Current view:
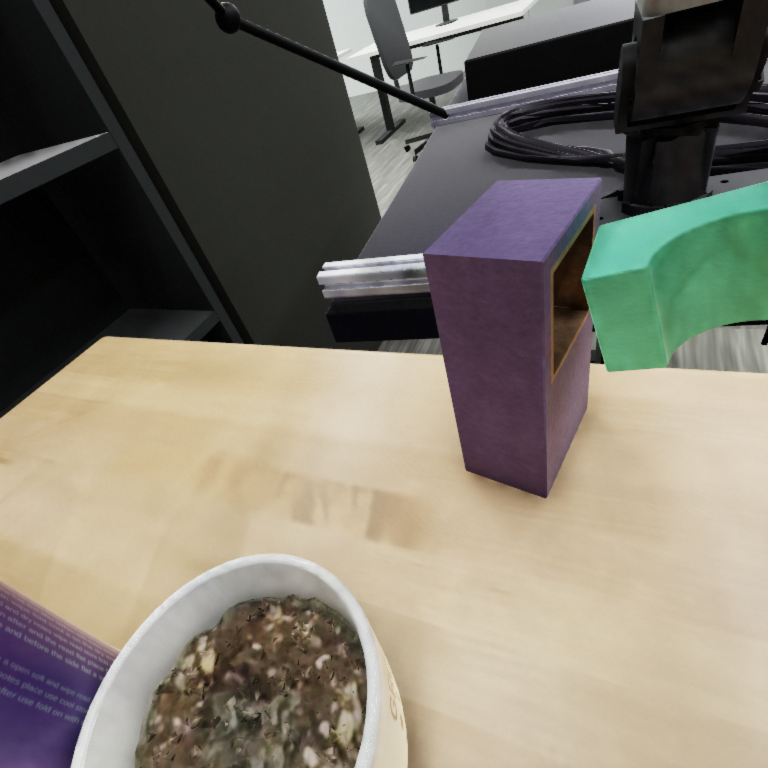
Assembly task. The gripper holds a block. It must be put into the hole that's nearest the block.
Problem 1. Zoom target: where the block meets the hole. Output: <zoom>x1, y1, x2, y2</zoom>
<zoom>428, 110, 768, 450</zoom>
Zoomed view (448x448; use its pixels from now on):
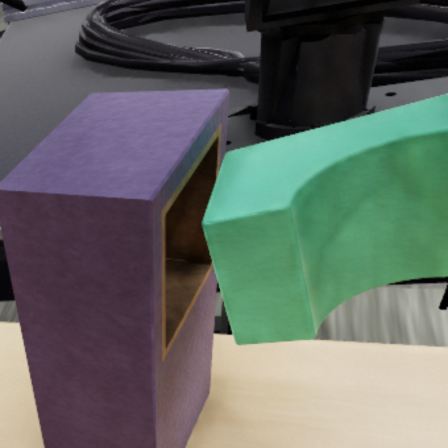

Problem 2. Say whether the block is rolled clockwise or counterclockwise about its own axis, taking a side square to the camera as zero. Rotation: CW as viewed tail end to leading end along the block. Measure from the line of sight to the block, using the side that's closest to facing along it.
Counterclockwise

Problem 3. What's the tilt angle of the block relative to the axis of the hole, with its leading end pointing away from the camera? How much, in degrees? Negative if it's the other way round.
2.5

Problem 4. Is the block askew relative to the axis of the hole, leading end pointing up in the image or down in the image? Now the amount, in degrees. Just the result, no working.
16.6 degrees down

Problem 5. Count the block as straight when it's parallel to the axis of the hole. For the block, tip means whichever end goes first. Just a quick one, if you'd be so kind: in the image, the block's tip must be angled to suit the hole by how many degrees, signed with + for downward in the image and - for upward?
-16.6°
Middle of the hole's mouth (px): (191, 243)
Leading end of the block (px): (229, 247)
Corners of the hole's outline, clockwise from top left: (218, 134), (211, 264), (165, 350), (165, 215)
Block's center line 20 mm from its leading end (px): (320, 232)
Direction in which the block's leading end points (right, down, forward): [-0.78, 0.07, 0.63]
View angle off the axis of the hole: 76.5 degrees
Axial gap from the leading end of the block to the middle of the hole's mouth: 10 mm
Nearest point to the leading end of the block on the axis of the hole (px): (230, 247)
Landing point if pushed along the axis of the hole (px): (191, 243)
